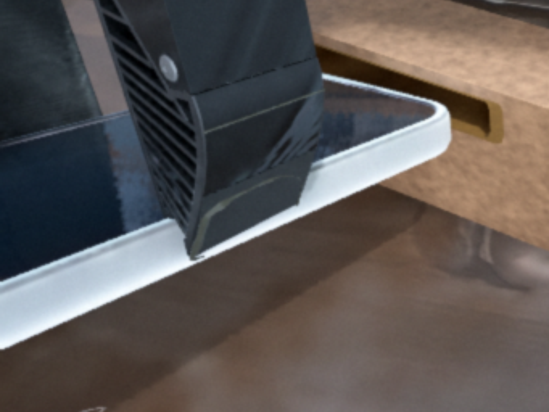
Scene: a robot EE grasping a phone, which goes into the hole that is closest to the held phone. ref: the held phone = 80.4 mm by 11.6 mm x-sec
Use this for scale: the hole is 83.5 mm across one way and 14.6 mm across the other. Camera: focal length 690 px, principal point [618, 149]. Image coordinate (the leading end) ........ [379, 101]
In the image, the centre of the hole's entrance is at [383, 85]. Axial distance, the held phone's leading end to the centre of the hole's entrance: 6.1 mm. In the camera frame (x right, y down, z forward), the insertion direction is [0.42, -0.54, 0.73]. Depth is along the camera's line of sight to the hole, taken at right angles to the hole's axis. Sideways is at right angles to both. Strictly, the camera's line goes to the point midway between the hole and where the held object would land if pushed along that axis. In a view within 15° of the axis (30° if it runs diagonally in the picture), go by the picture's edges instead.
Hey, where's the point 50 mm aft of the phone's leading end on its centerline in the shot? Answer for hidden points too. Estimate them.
[232, 149]

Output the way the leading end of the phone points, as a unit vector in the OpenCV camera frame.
[0.52, -0.32, 0.79]

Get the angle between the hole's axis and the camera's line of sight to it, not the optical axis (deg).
53°

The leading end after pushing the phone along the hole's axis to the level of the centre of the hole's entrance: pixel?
[391, 92]

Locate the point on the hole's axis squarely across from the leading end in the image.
[371, 94]

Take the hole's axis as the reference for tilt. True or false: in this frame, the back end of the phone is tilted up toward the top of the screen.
True

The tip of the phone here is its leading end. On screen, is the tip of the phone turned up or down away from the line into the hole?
down

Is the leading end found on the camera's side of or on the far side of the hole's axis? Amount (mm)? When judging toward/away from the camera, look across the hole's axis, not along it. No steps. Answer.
Camera's side, 1.1 mm

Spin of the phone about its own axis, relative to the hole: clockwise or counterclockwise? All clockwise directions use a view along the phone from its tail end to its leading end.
Counterclockwise

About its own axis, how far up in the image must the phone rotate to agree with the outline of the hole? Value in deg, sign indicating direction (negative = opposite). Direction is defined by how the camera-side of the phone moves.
-9
